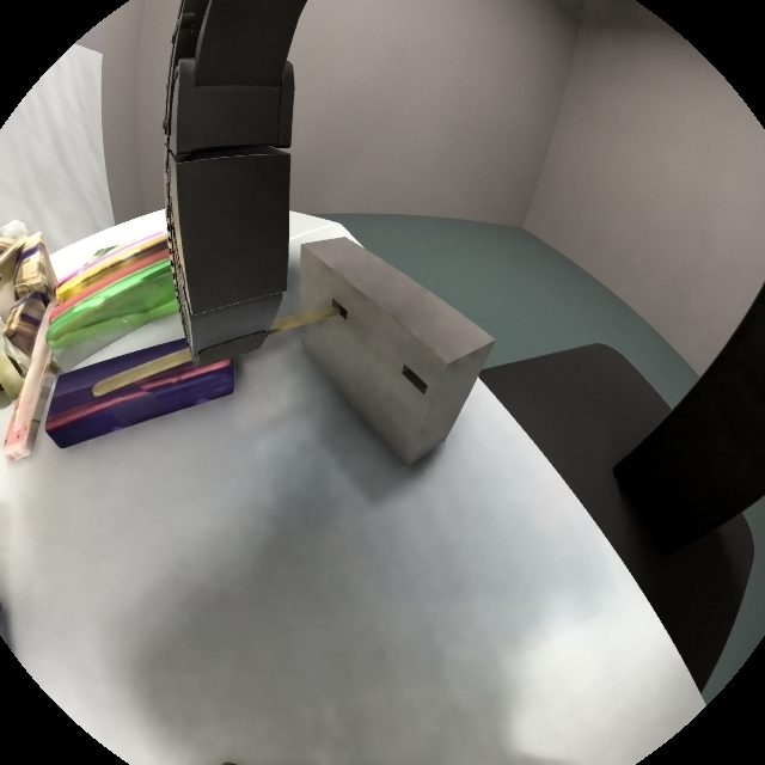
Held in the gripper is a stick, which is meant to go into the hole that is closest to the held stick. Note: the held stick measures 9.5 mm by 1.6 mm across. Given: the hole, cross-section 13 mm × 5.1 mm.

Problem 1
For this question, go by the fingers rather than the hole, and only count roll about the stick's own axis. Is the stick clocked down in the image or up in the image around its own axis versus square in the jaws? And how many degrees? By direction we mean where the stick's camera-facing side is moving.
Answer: 19° up

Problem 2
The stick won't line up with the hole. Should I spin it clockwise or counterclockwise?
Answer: Spin it 16° clockwise.

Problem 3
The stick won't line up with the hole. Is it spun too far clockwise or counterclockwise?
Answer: It's spun 16° too far counterclockwise.

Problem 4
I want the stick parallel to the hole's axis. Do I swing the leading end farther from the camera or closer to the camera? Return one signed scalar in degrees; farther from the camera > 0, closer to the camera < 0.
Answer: -1

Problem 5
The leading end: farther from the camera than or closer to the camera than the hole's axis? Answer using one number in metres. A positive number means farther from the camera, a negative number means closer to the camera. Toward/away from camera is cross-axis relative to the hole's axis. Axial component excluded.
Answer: 0.000

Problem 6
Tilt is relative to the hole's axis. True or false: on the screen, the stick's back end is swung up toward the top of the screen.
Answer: True

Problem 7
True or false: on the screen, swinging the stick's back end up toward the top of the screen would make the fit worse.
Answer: True

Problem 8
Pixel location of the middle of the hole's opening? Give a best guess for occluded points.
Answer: (339, 308)

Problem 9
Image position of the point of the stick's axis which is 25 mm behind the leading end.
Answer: (287, 322)

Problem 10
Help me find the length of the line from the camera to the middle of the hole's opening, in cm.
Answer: 14.6 cm

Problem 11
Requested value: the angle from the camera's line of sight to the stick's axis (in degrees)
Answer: 61

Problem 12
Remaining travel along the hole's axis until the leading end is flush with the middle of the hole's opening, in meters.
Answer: 0.001 m

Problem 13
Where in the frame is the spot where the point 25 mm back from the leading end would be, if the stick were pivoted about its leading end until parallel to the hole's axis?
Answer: (287, 324)

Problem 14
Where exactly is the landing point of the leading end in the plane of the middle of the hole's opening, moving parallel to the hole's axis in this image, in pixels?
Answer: (339, 308)

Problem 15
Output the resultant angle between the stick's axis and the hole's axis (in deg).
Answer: 2
